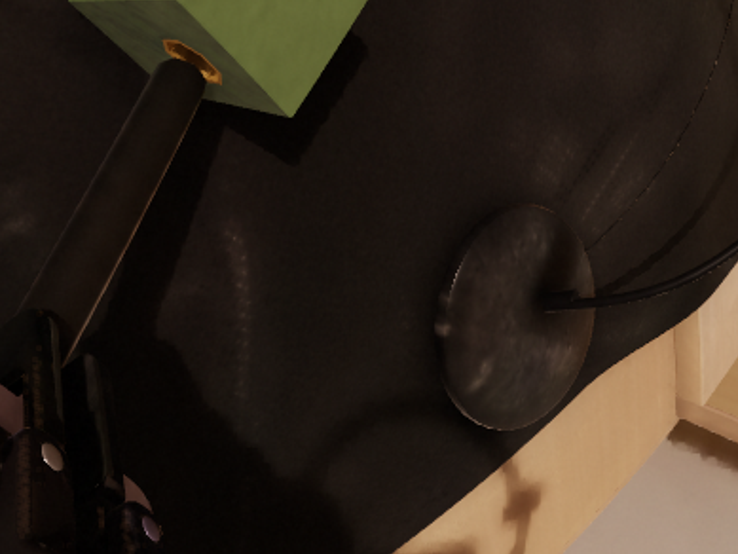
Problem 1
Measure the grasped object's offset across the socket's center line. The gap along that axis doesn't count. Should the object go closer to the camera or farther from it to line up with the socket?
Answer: Closer
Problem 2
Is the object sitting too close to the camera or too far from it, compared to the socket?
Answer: Too far
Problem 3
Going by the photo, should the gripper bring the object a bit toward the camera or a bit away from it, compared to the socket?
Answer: A bit toward the camera, 3.1 mm.
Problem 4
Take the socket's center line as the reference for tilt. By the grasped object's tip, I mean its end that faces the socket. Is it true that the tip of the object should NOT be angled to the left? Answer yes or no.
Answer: yes
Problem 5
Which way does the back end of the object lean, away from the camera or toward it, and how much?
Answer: Toward the camera, 26 degrees.
